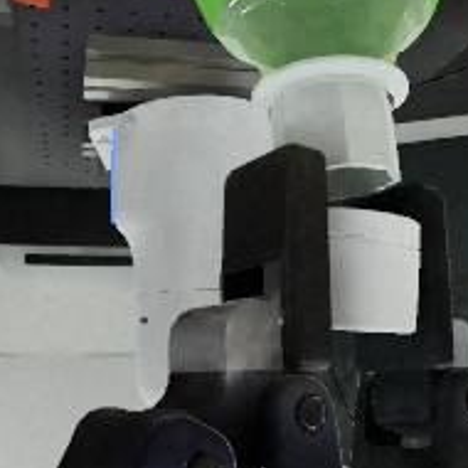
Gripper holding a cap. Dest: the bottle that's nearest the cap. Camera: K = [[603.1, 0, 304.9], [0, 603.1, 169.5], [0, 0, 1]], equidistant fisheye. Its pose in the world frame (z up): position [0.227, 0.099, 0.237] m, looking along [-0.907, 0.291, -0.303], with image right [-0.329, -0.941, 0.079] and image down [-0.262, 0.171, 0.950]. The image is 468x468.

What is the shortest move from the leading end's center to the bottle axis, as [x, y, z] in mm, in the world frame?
[0.1, -0.2, 0.0]
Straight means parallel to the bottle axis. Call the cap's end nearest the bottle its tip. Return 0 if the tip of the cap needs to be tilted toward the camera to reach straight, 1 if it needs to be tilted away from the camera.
1
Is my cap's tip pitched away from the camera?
No.
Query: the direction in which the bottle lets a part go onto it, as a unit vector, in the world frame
[0.00, 0.00, -1.00]
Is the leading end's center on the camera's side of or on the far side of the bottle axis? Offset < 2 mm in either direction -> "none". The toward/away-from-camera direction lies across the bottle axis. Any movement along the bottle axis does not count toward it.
none
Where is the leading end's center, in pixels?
[342, 221]
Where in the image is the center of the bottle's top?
[339, 184]
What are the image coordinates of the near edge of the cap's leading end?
[340, 206]
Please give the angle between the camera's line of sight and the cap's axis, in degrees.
80.0°
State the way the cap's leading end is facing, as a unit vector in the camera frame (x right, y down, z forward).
[0.06, -0.97, 0.25]
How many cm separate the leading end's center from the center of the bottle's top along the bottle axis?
0.75 cm
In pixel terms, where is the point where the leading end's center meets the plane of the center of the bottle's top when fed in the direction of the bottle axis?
[338, 184]
